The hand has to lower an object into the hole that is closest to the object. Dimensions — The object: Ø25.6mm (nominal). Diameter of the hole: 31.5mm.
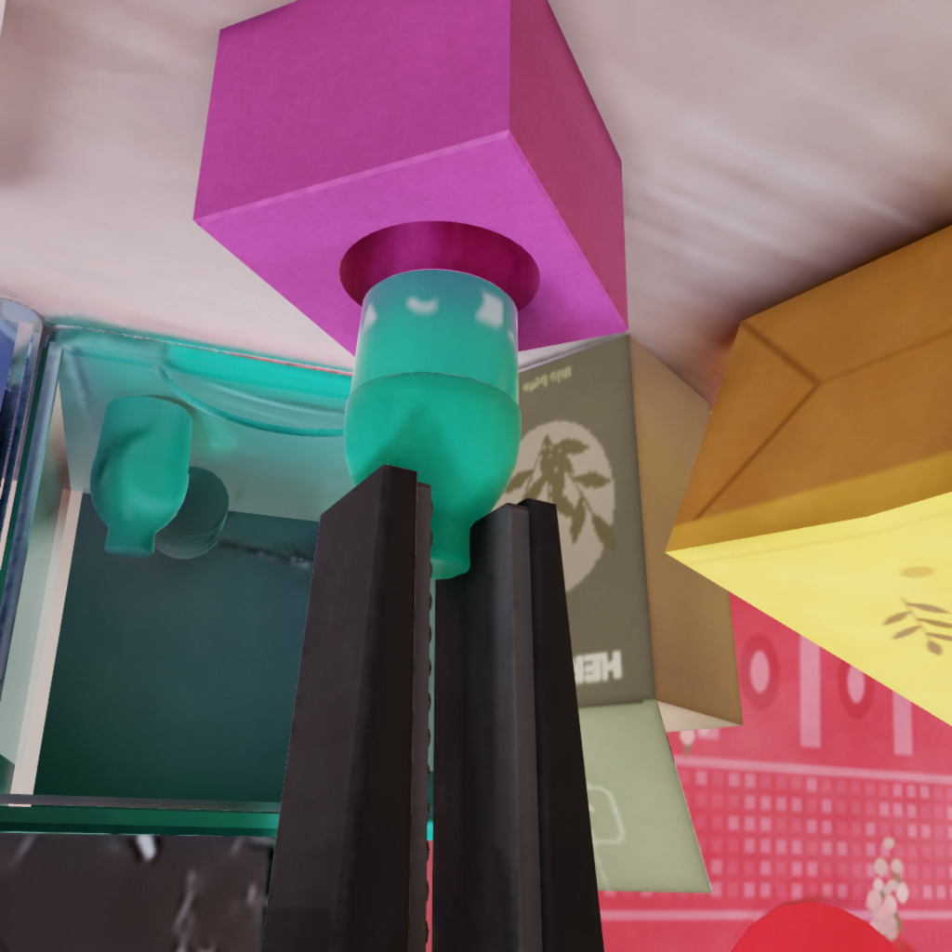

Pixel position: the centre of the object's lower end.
(440, 308)

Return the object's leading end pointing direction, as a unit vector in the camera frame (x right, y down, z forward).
[0.04, -0.94, 0.35]

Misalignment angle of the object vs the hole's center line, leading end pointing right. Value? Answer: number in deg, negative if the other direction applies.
1.4

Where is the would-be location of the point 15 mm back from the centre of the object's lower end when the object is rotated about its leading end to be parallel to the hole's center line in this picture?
(437, 397)

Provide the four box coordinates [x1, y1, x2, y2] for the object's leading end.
[362, 265, 517, 345]

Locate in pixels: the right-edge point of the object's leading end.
(517, 313)

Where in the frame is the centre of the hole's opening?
(440, 280)

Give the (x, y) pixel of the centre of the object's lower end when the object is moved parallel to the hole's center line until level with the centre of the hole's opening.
(441, 271)
